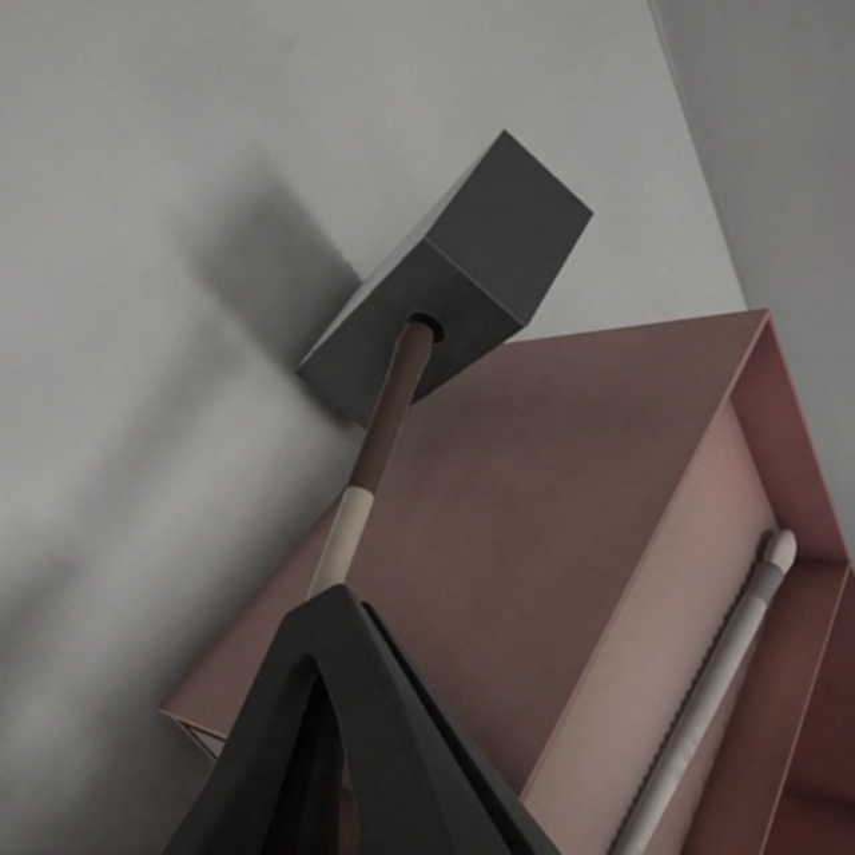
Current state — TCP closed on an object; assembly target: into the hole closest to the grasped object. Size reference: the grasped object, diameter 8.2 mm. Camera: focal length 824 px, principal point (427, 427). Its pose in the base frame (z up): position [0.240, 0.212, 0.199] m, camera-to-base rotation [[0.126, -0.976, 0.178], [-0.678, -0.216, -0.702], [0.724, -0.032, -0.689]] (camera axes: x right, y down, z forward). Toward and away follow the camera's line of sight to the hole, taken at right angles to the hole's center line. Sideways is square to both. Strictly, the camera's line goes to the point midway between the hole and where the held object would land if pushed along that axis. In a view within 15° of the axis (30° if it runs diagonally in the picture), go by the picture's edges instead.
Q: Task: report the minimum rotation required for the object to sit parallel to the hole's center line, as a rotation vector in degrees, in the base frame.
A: [-4, -7, -8]
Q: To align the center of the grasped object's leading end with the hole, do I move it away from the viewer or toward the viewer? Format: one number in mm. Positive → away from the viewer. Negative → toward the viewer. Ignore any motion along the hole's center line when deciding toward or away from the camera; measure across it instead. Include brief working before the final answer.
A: Leading end at (419, 331), hole at (426, 328)
Gap along the axis ≈ 4.3 mm
Pushed straight in, it lands at (427, 319)
Its miss has a component of 7.7 px toward the viewer
Scale that way ≈ 2.49 px/mm
Offset = 7.7 / 2.49 = 3.1 mm
Final answer: 3.1
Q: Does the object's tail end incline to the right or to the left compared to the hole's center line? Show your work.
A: Leading end at (419, 331)
50 mm back along its center line: (353, 513)
If it were straight, that would be at (307, 494)
The difference has a component of 47.4 px to the right
At about 4.88 px/mm, that's 47.4 / 4.88 = 9.7 mm
Its tail end leans asin(9.7 / 50) = 11° that way, so its leading end points to the left
Final answer: right
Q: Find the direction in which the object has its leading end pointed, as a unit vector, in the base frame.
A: [0.91, -0.38, -0.15]
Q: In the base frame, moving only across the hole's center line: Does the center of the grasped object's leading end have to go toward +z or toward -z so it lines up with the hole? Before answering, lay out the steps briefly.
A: Move to the right ≈ 0.9 mm, along [-0.43, -0.73, 0.53]
Move away from the viewer ≈ 3.1 mm, along [-0.27, -0.46, -0.85]
z: 0.9 × 0.53 + 3.1 × -0.85 = -2.2 mm
Final answer: -z
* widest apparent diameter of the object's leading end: 31 px
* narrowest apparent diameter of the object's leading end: 19 px
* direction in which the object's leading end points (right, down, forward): [0.27, -0.80, 0.53]
